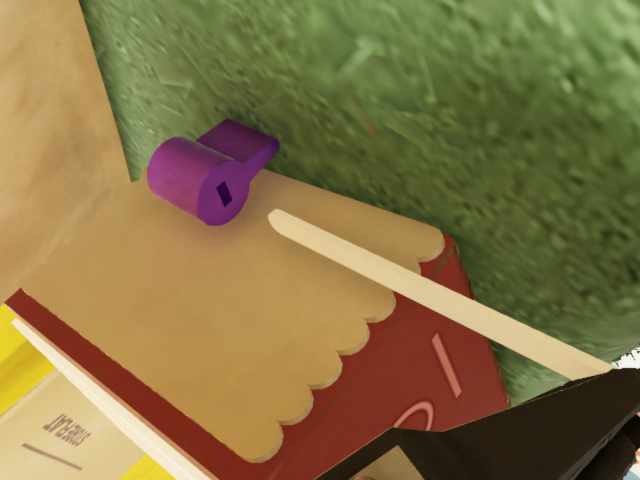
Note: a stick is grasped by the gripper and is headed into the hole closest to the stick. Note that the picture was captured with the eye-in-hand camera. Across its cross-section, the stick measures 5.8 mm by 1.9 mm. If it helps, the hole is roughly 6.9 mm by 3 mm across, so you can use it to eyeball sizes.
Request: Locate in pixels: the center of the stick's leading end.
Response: (271, 217)
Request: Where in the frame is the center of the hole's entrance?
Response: (224, 193)
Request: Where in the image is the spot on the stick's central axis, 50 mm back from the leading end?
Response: (446, 302)
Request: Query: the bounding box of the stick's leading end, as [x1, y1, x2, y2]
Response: [265, 207, 277, 228]
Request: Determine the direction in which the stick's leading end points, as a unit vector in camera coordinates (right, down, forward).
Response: [-0.69, -0.33, 0.64]
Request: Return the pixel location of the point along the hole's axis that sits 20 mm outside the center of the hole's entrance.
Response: (282, 223)
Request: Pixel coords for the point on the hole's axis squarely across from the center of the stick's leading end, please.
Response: (279, 222)
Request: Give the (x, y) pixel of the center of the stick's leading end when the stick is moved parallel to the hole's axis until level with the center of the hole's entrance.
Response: (215, 189)
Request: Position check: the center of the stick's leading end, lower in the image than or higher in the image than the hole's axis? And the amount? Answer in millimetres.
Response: 0 mm
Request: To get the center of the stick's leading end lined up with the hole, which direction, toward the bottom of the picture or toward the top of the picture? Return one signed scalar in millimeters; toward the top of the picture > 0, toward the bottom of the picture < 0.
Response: 0
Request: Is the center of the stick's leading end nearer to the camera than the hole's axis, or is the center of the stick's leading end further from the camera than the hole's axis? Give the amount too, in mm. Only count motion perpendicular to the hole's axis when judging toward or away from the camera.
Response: Nearer, 4 mm
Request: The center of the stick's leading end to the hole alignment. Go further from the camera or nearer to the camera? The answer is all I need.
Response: Further
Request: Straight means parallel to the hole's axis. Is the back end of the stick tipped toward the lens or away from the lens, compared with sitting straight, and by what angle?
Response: Toward the lens, 6.6°
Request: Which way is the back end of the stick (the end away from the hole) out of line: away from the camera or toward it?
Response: Toward it
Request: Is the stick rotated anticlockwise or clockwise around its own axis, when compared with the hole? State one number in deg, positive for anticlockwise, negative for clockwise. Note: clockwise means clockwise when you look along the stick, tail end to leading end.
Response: -3.5
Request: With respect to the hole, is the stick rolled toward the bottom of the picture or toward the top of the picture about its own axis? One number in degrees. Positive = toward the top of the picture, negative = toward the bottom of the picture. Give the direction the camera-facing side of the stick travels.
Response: 3.5
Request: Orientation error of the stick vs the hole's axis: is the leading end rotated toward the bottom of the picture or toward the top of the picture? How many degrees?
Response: Down, 0.8 deg
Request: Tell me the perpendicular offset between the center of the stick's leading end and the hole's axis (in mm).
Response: 4 mm
